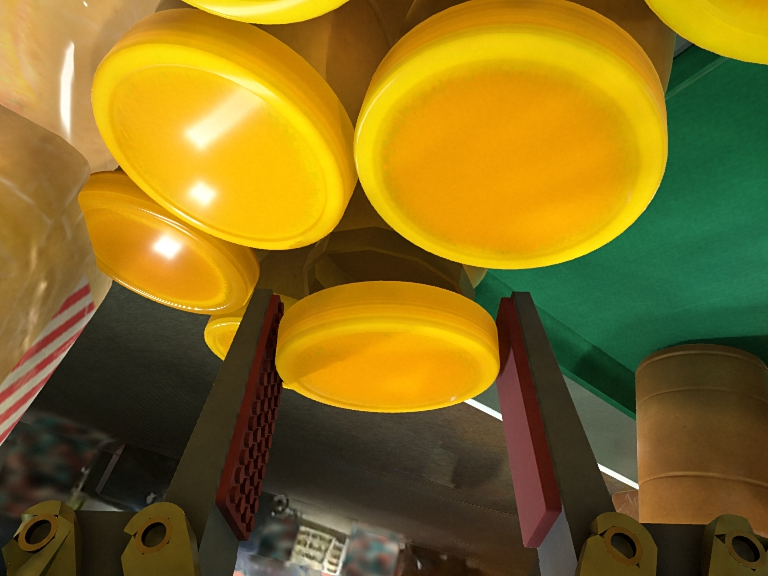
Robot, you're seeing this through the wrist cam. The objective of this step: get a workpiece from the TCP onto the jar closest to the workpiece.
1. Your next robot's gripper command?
Swing the workpiece's rear end 12 degrees to the left, pivoting on its leading end. Move the workpiece 3.8 mm to the left and 6.7 mm away from the viewer. Then slide it straight on.
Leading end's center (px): (387, 341)
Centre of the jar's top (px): (384, 302)
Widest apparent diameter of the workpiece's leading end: 218 px
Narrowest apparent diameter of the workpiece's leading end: 102 px
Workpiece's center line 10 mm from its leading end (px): (387, 375)
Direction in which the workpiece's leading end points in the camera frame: [0.02, -0.83, 0.55]
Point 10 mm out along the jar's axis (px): (376, 331)
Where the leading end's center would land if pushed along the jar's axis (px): (399, 294)
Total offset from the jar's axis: 7.7 mm
